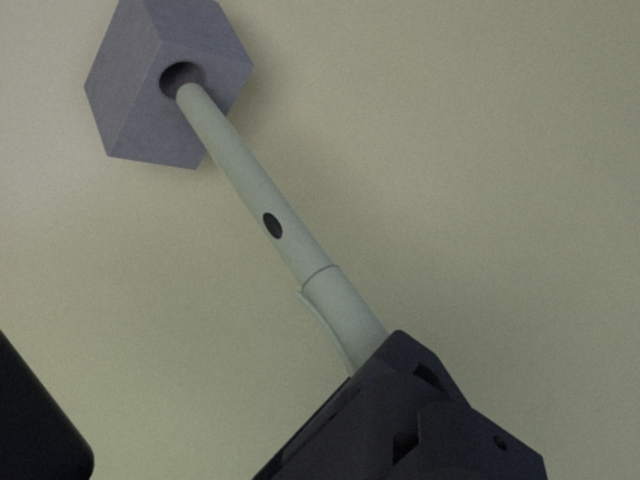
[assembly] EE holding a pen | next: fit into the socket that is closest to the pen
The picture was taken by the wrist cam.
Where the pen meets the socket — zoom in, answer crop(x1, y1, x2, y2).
crop(120, 40, 260, 180)
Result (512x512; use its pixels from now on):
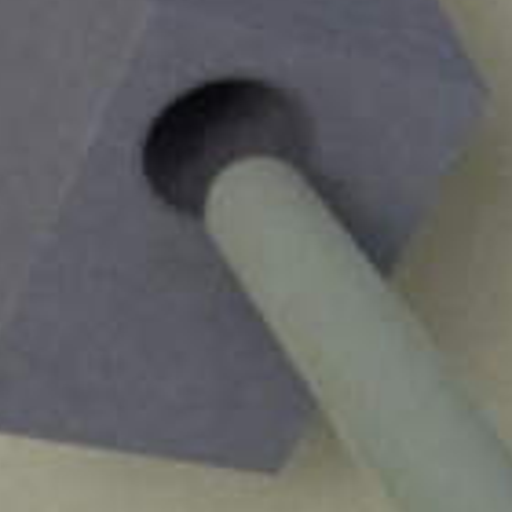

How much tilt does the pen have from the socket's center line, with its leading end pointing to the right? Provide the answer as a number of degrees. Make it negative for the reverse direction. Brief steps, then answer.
Leading end at (244, 188)
30 mm back along its center line: (399, 408)
If it were straight, that would be at (343, 401)
The difference has a component of 48.4 px to the right
At about 11.54 px/mm, that's 48.4 / 11.54 = 4.2 mm
Its rear end leans asin(4.2 / 30) = 8° that way, so its leading end points to the left
Answer: -8

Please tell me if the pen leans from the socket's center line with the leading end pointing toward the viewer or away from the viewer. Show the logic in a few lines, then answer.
If it were straight, the pen would be seen about 41° from end-on
It's seen about 50° from end-on
Its rear end leans 50 - 41 = 9° away from the viewer, so its leading end points toward the viewer
Answer: Toward

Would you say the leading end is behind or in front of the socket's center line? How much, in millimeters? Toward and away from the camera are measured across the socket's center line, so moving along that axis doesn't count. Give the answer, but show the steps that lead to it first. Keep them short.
Leading end at (244, 188), socket at (224, 148)
Gap along the axis ≈ 2.9 mm
Pushed straight in, it lands at (235, 169)
Its miss has a component of 22.9 px away from the viewer
Scale that way ≈ 8.55 px/mm
Offset = 22.9 / 8.55 = 2.7 mm
Answer: 2.7 mm behind

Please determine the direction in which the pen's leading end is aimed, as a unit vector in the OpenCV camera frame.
[-0.53, -0.73, 0.43]

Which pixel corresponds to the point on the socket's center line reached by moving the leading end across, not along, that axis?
(233, 168)

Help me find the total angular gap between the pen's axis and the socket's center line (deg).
12
